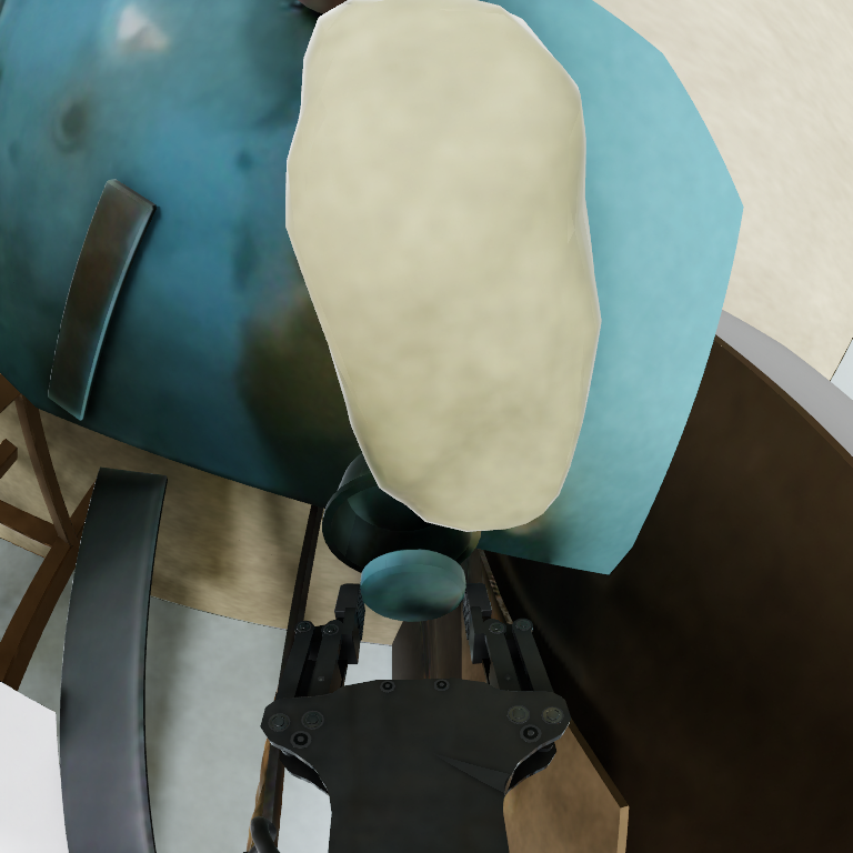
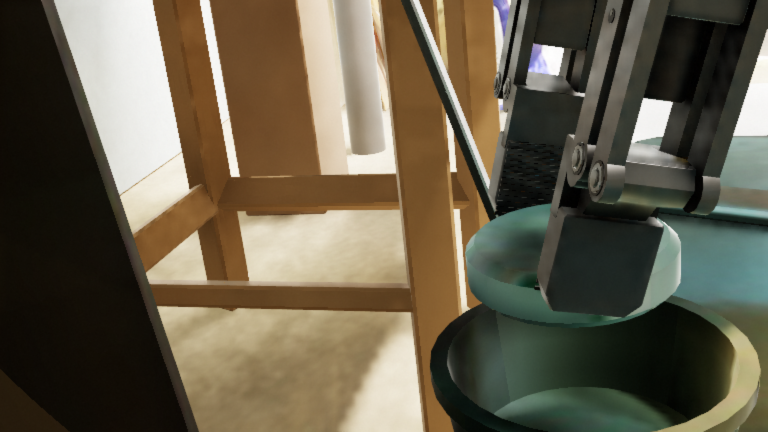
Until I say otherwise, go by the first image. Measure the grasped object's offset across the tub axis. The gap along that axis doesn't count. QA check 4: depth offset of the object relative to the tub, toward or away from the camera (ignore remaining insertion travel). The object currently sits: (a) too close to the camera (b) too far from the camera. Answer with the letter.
b
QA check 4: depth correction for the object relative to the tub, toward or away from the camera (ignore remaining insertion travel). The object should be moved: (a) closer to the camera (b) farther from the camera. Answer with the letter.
a
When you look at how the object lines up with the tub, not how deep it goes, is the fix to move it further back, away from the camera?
No
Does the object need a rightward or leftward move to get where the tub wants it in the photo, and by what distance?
Leftward, 4.9 mm
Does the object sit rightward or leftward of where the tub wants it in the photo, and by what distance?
Rightward, 4.9 mm
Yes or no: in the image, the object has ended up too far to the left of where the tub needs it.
No
